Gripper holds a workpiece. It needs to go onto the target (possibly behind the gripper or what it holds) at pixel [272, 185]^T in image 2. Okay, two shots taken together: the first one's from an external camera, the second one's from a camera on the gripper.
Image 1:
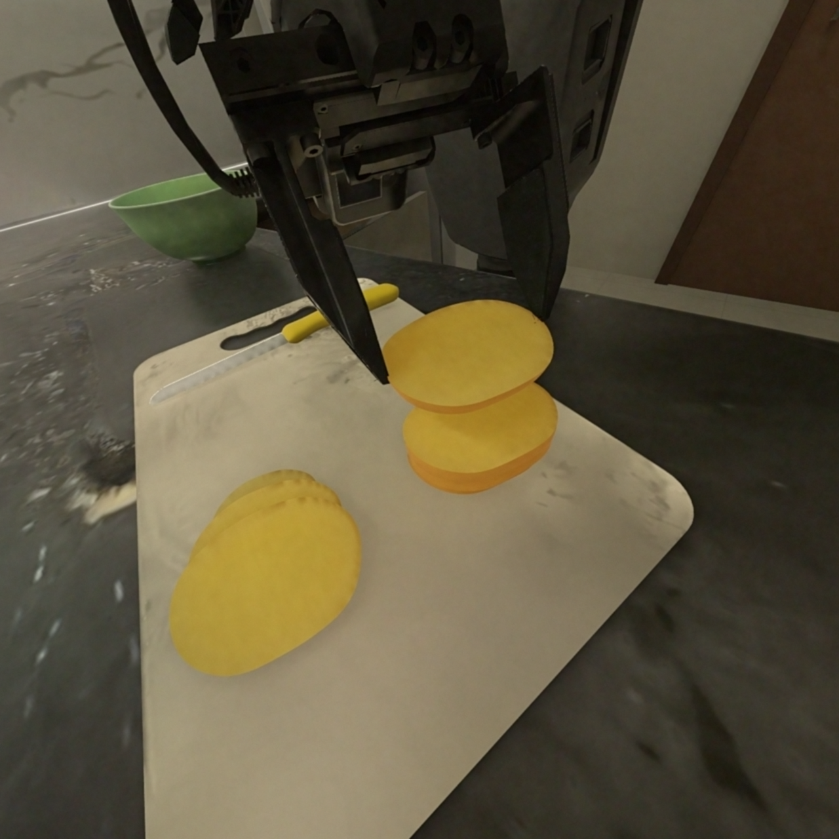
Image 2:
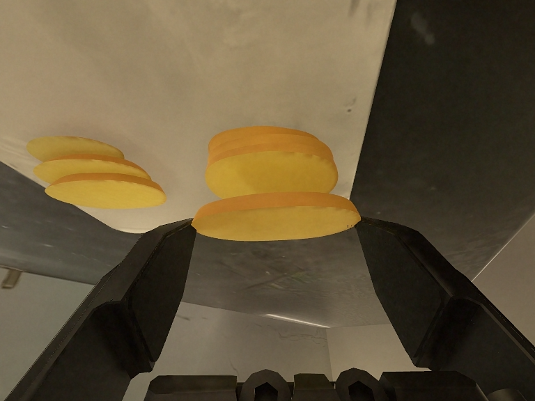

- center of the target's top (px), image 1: [481, 418]
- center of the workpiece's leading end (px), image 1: [467, 357]
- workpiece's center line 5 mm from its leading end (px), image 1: [468, 348]
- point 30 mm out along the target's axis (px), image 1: [485, 367]
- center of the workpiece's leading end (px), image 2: [275, 215]
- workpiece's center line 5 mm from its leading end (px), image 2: [275, 225]
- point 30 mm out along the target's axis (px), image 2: [274, 234]
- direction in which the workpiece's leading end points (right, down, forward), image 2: [-0.04, -0.93, 0.38]
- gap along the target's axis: 26.2 mm
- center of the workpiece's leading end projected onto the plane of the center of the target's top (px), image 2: [273, 169]
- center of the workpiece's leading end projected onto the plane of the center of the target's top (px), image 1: [466, 400]
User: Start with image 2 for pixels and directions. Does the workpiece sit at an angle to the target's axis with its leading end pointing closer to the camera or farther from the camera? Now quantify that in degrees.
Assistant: 10 degrees closer
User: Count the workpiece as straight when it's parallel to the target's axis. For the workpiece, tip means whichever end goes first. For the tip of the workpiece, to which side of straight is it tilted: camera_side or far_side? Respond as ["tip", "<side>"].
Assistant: ["tip", "camera_side"]
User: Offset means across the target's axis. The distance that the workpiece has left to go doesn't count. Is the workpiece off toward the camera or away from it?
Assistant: toward
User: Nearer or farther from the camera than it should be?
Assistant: nearer
